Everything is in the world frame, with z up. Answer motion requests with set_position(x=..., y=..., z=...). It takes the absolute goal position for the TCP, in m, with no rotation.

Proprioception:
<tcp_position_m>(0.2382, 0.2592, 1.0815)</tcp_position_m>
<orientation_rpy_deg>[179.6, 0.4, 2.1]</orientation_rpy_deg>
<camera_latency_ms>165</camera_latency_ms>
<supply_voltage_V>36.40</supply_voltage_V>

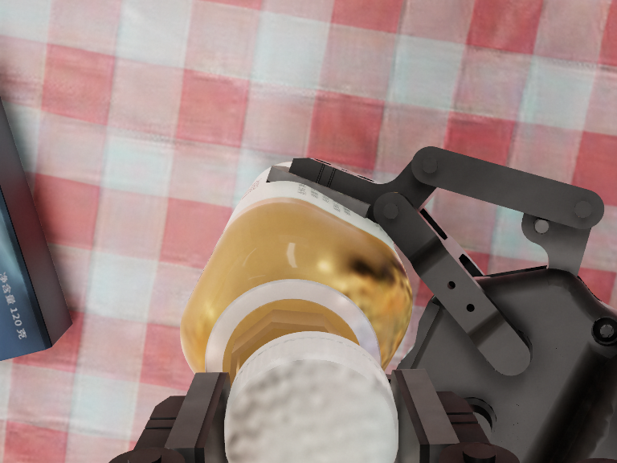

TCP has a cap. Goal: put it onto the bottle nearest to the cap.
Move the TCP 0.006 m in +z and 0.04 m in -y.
set_position(x=0.2382, y=0.2192, z=1.0875)
